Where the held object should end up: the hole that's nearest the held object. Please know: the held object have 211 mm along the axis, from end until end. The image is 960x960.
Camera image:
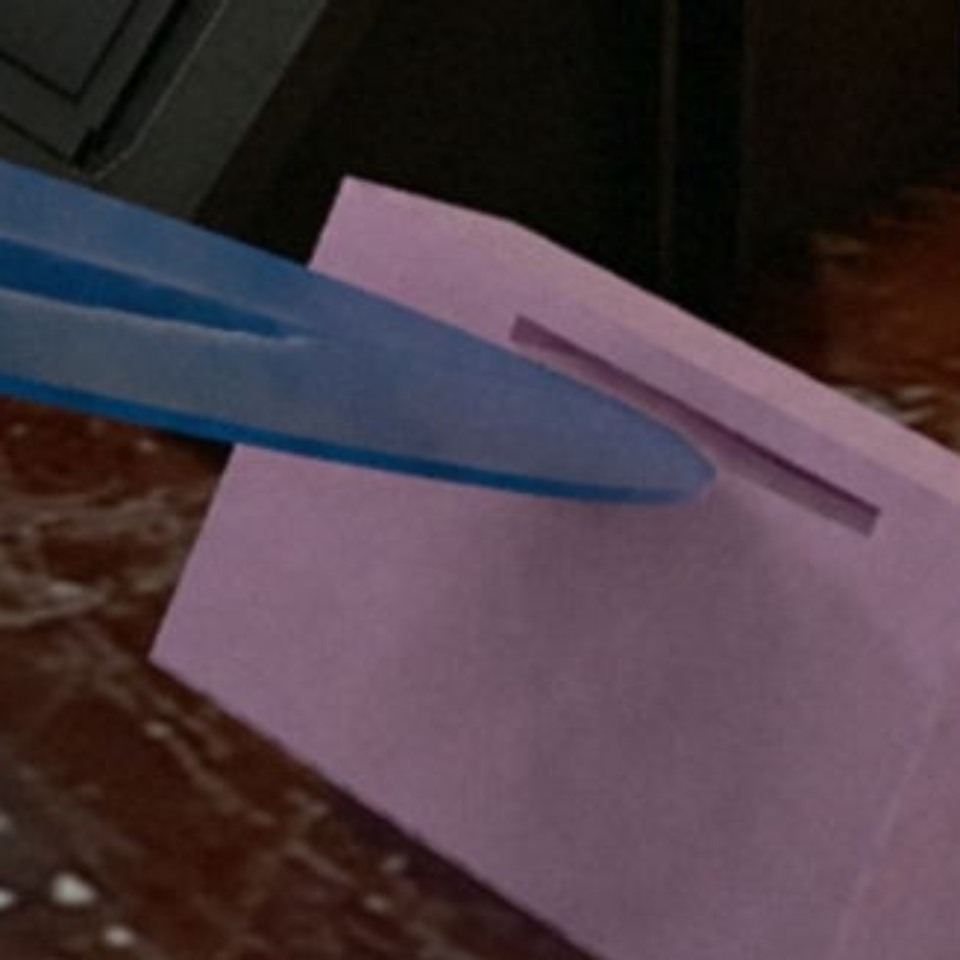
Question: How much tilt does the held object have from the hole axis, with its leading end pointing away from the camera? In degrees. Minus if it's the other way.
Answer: -1
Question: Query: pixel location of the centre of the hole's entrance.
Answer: x=685, y=427
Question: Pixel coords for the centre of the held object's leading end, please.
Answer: x=643, y=422
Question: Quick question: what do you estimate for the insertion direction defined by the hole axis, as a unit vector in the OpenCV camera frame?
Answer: [0.58, 0.23, 0.78]
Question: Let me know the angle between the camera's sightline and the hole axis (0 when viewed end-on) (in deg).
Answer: 41 deg
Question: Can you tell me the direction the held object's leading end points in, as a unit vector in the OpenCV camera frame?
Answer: [0.58, 0.24, 0.78]
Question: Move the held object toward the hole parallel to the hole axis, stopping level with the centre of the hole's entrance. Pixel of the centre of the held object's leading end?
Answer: x=689, y=433
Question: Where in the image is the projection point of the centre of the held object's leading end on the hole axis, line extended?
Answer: x=638, y=416
